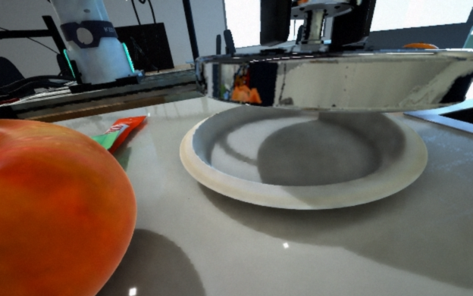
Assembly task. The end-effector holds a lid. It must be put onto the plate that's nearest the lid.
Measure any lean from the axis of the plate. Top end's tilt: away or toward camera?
away
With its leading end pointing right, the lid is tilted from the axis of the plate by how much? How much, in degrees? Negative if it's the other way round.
-3.9
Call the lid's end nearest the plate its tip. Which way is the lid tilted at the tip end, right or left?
Left
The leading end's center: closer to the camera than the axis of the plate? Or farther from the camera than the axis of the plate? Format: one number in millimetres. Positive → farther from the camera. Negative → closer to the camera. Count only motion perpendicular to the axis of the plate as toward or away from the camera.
-6.0
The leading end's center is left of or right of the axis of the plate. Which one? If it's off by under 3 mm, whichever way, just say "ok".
Right
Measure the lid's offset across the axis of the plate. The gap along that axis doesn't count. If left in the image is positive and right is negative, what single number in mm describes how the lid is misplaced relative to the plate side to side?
-10.2 mm
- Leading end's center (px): [303, 87]
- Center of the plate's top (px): [285, 126]
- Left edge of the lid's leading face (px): [206, 85]
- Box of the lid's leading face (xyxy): [196, 78, 463, 116]
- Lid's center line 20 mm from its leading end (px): [309, 50]
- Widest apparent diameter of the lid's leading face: 267 px
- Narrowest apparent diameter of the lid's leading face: 37 px
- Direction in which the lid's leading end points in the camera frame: [0.02, 0.90, 0.44]
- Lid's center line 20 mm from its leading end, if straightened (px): [306, 50]
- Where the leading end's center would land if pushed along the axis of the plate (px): [300, 130]
